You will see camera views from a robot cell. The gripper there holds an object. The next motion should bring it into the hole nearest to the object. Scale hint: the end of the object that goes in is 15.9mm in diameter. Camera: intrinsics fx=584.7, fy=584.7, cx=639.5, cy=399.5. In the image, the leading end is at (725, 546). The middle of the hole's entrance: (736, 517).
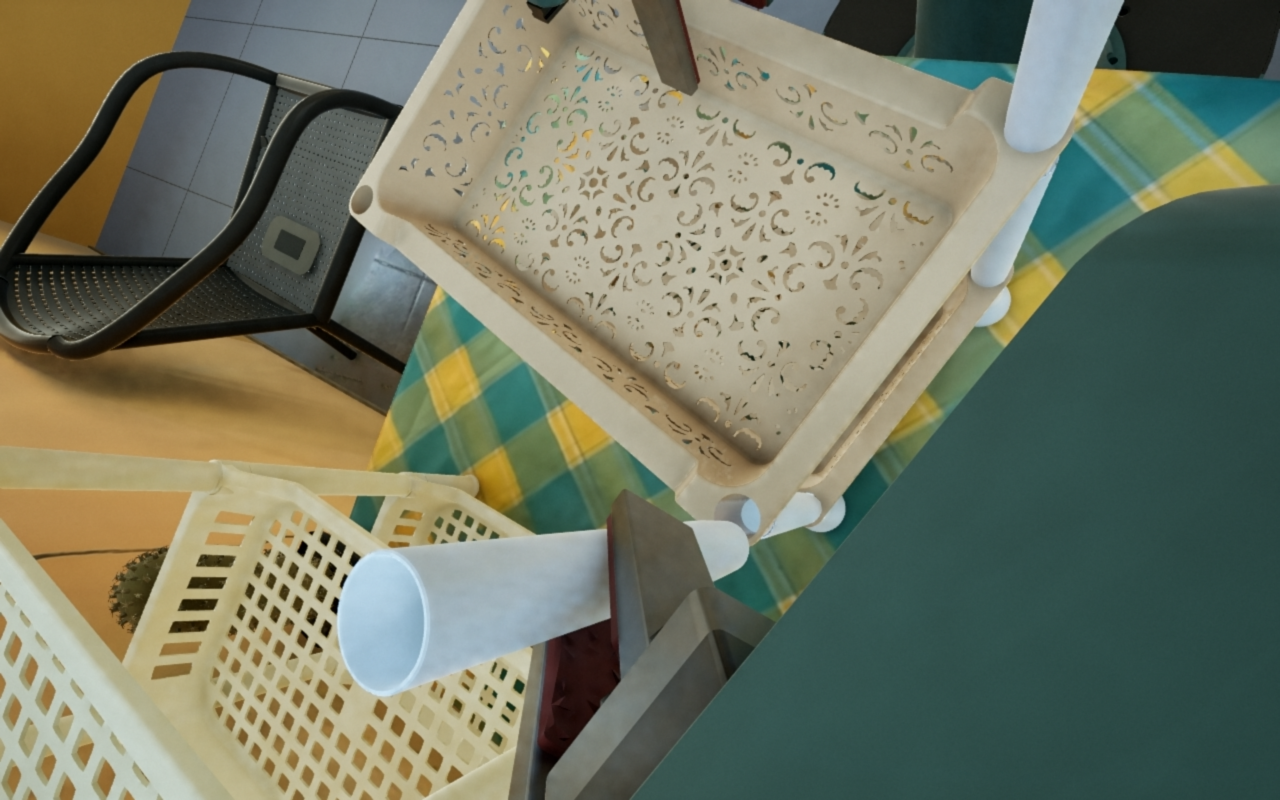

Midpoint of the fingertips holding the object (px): (615, 568)
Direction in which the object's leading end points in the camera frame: [0.50, 0.13, 0.86]
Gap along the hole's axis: 21.5 mm
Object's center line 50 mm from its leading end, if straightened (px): (662, 561)
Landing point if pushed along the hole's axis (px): (743, 541)
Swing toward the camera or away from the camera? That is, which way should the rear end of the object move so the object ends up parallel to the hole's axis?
Toward
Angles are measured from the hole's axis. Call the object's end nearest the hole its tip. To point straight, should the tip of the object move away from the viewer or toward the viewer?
away
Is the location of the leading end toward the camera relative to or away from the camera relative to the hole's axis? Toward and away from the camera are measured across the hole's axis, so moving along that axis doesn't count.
Toward
